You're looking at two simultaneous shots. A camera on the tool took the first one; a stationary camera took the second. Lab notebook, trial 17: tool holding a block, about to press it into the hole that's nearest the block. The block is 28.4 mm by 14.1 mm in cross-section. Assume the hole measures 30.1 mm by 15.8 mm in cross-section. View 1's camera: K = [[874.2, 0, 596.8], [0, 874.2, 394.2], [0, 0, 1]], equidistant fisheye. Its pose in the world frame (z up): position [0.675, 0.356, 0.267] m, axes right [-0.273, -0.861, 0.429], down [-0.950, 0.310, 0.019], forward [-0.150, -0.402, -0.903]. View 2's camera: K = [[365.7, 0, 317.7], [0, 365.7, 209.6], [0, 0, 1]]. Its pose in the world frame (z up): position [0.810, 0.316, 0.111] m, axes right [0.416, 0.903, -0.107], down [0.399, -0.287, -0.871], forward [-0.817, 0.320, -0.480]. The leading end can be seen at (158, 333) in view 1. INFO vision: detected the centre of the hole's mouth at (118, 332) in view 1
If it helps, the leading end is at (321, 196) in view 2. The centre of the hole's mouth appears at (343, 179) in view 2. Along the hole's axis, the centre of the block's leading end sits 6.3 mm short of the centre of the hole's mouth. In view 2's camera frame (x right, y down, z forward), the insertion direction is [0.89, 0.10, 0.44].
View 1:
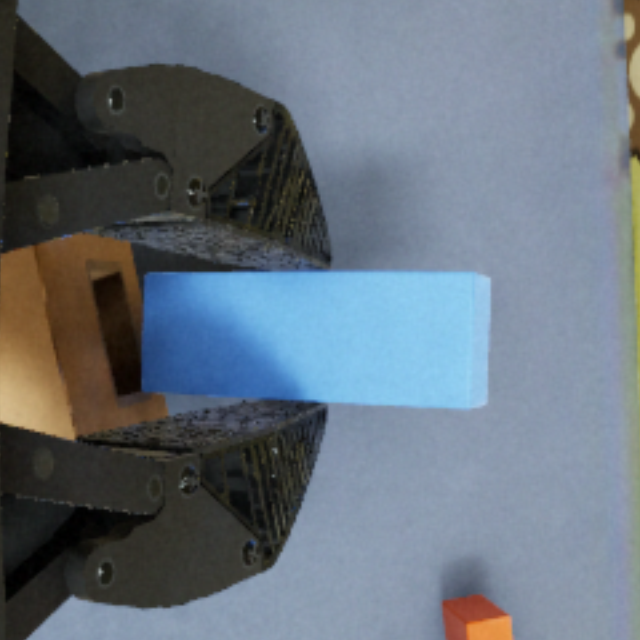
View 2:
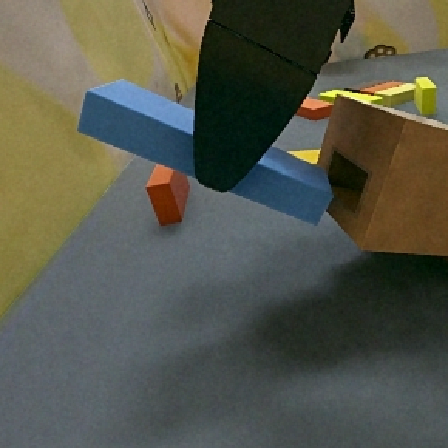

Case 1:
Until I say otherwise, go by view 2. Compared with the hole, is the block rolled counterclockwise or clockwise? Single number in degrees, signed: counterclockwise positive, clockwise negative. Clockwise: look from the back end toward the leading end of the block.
-5
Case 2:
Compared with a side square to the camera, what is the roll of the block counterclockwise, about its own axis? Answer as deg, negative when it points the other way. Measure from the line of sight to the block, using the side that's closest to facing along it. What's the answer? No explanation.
-19
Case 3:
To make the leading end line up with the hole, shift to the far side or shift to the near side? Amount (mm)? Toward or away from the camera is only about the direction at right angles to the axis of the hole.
5 mm to the near side
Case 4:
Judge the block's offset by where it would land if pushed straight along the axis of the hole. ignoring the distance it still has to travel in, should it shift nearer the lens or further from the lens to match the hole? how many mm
nearer the lens, 5 mm
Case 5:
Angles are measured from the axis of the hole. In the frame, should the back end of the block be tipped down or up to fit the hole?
down
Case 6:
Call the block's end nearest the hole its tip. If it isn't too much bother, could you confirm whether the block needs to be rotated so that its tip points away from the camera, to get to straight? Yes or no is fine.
Yes
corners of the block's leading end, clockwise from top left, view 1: (143, 273), (176, 277), (172, 390), (140, 392)
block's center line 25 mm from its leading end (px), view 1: (242, 334)
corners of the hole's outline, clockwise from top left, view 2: (334, 150), (368, 173), (354, 214), (324, 184)
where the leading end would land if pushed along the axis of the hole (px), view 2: (335, 198)
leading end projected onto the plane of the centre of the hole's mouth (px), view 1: (136, 339)
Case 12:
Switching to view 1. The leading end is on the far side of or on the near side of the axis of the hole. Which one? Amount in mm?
9 mm to the far side
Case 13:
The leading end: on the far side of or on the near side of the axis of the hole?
far side
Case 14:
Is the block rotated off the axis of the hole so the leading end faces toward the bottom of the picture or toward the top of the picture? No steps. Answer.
up
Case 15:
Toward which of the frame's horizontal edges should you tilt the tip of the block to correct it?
Toward the bottom edge
